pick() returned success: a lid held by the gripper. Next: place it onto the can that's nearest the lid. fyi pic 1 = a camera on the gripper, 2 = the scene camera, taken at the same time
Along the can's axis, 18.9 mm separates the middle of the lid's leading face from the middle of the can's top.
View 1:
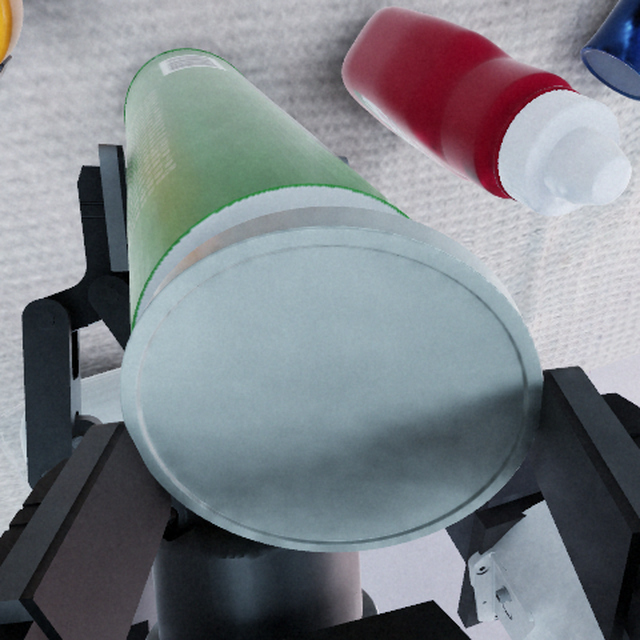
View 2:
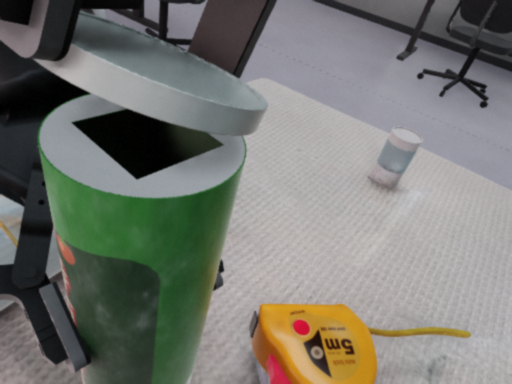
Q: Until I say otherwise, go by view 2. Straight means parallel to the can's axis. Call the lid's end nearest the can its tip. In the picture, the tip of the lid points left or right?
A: left
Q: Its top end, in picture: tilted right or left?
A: right
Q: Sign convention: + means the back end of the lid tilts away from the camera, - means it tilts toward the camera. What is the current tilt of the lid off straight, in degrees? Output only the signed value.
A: +11.2
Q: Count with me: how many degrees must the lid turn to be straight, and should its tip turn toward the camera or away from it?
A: 11.2 degrees, away from the camera.
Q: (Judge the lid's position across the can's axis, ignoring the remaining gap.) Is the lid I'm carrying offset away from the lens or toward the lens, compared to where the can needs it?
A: It's offset toward the lens.
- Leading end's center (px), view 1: [335, 397]
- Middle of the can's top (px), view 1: [304, 347]
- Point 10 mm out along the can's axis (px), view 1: [318, 375]
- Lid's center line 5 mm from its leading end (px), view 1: [335, 415]
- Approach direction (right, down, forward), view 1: [-0.35, -0.58, 0.74]
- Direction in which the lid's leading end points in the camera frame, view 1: [-0.03, -0.61, 0.80]
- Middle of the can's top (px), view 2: [150, 133]
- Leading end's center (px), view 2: [153, 81]
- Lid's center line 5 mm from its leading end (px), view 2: [158, 65]
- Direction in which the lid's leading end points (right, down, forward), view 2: [-0.40, 0.83, 0.37]
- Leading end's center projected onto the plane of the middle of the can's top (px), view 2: [151, 135]
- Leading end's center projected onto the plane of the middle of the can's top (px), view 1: [306, 342]
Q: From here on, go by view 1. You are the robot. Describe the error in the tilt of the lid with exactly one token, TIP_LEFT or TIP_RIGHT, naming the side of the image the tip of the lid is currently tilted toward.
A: TIP_RIGHT
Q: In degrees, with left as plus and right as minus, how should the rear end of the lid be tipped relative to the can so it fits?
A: -17.4°
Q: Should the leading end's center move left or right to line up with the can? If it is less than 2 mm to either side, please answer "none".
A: none
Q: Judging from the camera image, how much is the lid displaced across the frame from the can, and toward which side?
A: 0.9 mm toward the right
